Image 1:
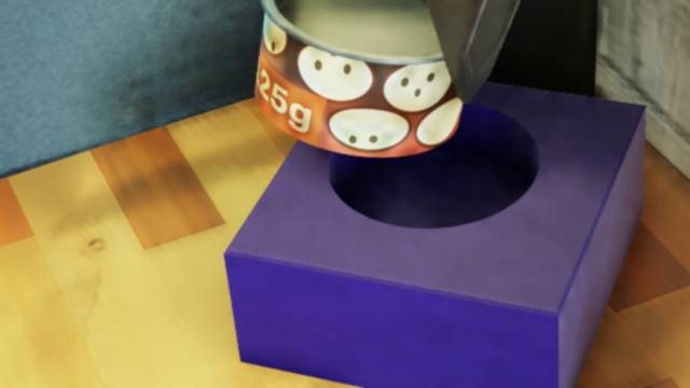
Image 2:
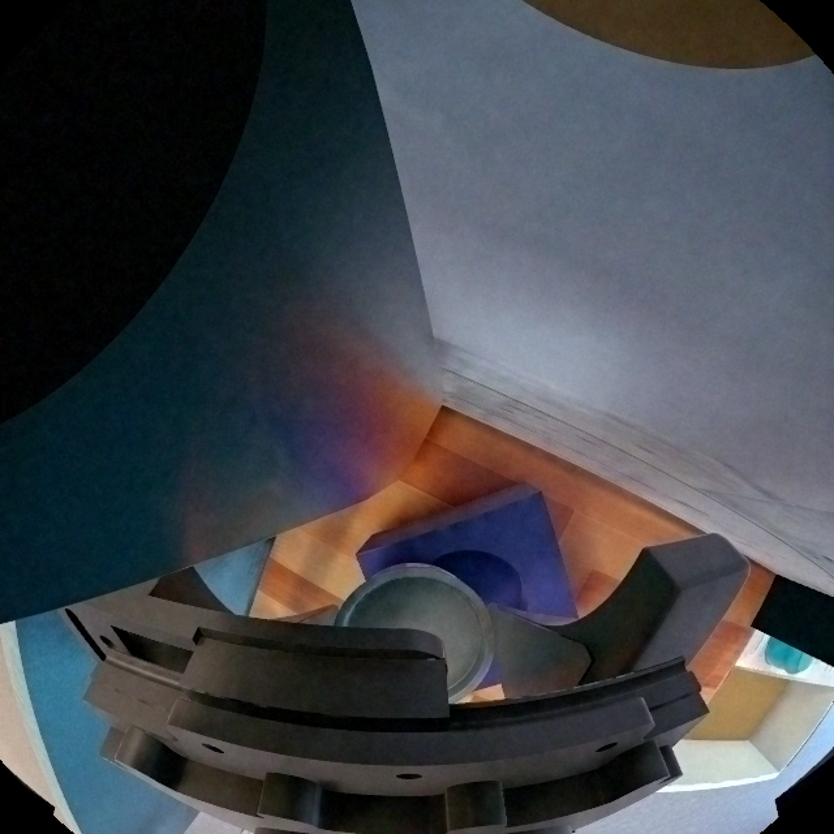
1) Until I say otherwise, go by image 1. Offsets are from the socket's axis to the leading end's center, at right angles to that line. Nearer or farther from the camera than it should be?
farther

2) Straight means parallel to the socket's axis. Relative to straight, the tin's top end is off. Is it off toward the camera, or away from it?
away

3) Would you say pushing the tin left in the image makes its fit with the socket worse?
Yes

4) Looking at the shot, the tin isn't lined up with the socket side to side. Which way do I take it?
Right

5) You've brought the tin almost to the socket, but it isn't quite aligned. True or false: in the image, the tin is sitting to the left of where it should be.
True

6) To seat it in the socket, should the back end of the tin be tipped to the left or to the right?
left

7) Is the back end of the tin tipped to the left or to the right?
right
